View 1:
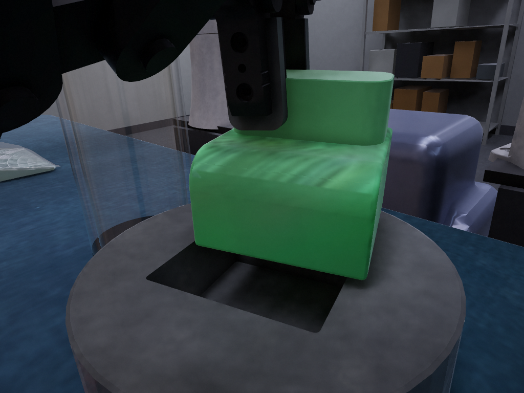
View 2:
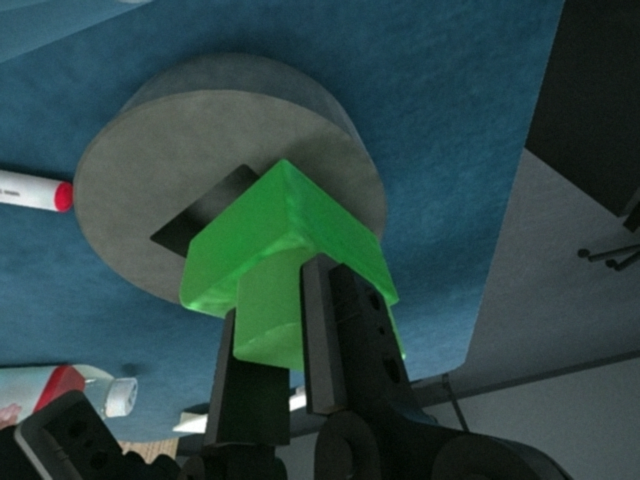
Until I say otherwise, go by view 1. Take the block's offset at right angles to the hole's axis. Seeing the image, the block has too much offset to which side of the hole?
The right
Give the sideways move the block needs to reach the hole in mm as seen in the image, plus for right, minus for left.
-13.8 mm
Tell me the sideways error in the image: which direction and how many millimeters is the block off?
Right, 13.8 mm
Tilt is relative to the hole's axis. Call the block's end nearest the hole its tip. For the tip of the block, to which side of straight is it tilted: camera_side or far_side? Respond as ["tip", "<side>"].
["tip", "far_side"]
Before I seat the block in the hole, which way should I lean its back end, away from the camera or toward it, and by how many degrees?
Away from the camera, by 3 degrees.
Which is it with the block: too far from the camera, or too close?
Too far from the camera, 16.1 mm.
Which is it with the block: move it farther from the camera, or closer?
Move it closer to the camera, 16.1 mm.
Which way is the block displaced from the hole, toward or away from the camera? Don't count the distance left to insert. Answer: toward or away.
away
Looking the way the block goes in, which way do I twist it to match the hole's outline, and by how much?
Clockwise, 6°
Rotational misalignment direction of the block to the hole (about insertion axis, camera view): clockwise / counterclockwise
counterclockwise
